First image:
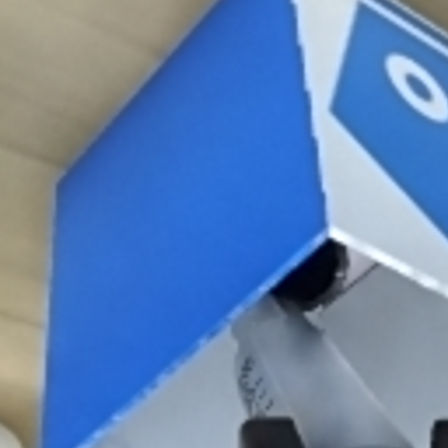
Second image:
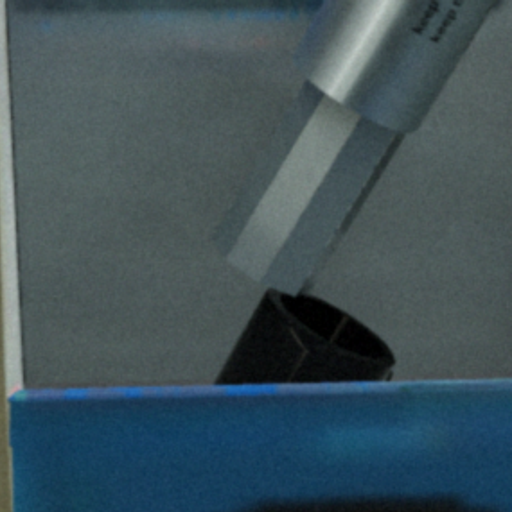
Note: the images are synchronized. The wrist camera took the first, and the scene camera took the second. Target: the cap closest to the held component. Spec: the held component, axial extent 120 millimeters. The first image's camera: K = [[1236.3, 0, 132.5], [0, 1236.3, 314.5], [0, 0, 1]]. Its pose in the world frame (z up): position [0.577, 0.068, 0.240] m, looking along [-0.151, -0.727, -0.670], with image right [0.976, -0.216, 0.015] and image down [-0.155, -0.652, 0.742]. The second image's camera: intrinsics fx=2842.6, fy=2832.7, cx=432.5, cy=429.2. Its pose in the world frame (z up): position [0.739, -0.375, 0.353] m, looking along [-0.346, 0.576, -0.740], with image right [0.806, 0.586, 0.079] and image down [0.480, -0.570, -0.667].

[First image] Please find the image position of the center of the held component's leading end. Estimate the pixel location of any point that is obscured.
[267, 329]

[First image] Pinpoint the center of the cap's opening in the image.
[298, 263]

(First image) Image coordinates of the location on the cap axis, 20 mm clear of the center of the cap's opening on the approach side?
[309, 276]

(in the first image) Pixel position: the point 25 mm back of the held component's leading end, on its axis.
[283, 355]

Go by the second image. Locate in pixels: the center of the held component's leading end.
[260, 264]

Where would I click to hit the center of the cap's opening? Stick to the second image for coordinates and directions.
[332, 325]

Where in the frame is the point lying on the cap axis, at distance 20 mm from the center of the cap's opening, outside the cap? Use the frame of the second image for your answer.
[398, 212]

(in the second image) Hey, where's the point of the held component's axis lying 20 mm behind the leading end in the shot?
[329, 150]

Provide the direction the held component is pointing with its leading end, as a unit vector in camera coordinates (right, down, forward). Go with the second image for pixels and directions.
[-0.51, 0.80, 0.31]

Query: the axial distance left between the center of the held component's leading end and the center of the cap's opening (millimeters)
4.5 mm

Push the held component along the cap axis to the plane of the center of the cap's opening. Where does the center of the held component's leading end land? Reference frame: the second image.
[245, 290]

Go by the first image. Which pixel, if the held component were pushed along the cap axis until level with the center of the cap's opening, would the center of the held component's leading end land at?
[266, 325]

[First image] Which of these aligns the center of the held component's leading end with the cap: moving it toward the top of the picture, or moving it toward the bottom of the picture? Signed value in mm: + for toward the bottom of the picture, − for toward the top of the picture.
-14.0

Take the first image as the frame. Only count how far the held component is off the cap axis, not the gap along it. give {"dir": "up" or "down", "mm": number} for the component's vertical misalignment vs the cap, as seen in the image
{"dir": "down", "mm": 14.0}

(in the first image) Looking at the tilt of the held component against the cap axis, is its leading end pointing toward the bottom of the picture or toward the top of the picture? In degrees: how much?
up, 1 deg

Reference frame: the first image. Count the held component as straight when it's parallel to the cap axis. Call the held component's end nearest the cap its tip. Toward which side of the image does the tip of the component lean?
Left

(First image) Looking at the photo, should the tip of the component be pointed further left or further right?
It should be pointed further right.

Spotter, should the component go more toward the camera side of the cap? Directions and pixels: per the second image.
No

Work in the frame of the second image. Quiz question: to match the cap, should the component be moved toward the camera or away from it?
Away from it

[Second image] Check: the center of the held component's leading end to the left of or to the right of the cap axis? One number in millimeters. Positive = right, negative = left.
-13.6

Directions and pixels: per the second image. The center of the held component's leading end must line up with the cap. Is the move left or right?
right
